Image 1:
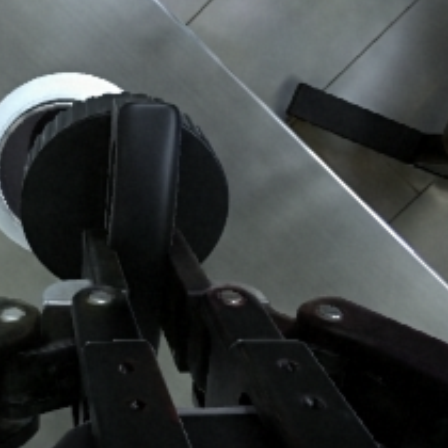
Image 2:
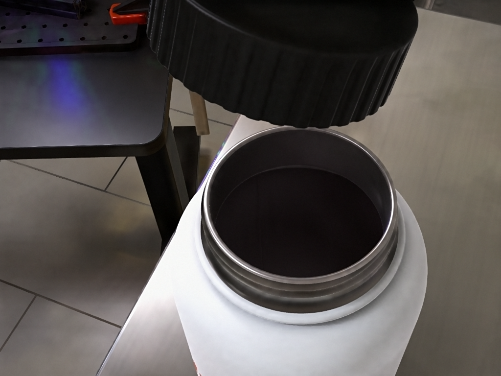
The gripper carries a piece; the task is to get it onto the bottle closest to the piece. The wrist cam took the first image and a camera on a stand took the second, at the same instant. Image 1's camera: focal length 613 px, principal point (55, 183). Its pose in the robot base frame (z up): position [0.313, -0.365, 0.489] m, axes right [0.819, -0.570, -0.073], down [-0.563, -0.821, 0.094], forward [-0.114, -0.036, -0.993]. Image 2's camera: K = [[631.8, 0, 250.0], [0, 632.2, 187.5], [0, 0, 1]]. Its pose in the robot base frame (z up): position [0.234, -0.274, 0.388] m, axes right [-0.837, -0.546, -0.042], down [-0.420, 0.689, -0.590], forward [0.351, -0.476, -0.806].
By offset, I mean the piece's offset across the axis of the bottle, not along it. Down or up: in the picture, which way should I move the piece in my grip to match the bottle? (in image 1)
up
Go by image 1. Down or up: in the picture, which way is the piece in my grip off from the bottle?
down
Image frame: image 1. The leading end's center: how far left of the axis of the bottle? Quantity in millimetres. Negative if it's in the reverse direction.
-22.6
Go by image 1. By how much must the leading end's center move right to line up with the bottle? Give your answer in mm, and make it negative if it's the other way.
-22.6
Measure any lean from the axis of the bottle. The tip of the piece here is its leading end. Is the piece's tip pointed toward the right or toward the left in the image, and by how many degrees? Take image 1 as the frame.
Toward the left, 3°
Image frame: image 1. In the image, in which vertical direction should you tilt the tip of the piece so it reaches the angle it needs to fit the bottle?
Down
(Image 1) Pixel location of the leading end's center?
(119, 185)
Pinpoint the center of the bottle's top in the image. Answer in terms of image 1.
(62, 173)
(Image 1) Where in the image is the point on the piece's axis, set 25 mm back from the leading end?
(125, 217)
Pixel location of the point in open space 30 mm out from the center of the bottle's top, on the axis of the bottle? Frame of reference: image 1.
(57, 179)
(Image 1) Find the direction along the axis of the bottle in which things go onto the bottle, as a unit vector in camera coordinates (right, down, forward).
[0.07, -0.09, 0.99]
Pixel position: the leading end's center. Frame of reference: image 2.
(271, 48)
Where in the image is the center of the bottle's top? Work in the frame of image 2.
(299, 196)
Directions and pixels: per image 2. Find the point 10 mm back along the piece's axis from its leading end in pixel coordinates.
(281, 16)
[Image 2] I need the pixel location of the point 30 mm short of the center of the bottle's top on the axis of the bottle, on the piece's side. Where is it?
(301, 130)
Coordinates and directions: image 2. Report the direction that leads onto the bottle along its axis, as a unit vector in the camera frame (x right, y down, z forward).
[0.04, 0.59, 0.81]
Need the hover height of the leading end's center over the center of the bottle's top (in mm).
39.9
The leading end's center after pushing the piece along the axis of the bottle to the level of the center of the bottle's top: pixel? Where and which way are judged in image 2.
(273, 143)
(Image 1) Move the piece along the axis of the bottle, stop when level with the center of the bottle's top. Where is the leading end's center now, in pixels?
(116, 176)
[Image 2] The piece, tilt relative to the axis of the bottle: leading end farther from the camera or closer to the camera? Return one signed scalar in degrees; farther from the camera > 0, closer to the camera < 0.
-11
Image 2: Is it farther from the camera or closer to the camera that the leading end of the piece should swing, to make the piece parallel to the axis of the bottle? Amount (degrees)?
11° farther
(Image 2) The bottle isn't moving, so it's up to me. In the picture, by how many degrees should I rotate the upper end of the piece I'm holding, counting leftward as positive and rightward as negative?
15°
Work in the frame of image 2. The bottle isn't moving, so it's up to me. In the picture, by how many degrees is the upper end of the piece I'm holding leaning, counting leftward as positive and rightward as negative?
-15°
